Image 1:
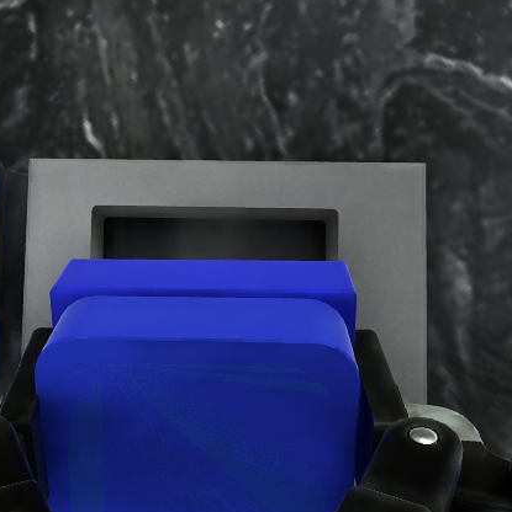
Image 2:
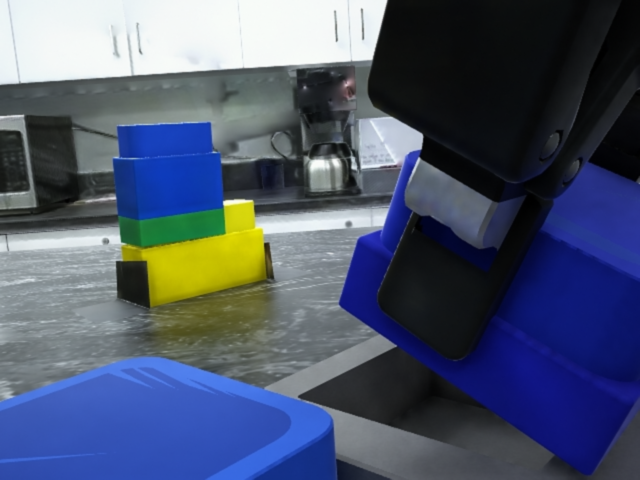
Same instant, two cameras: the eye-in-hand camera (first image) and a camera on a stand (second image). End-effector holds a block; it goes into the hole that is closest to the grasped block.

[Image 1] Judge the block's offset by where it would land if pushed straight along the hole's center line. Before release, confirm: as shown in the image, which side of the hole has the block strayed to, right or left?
Left
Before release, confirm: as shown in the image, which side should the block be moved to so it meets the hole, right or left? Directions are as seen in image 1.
Right
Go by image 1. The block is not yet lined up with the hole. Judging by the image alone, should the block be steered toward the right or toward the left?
Toward the right
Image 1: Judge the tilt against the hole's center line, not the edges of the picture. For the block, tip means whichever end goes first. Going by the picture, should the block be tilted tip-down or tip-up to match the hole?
tip-down
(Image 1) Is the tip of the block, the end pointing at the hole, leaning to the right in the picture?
Yes
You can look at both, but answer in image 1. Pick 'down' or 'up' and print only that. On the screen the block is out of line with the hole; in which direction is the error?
down
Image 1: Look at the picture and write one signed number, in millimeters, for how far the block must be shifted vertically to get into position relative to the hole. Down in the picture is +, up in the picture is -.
-12.6 mm
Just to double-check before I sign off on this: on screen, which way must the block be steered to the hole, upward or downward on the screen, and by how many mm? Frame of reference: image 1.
Upward, 12.6 mm
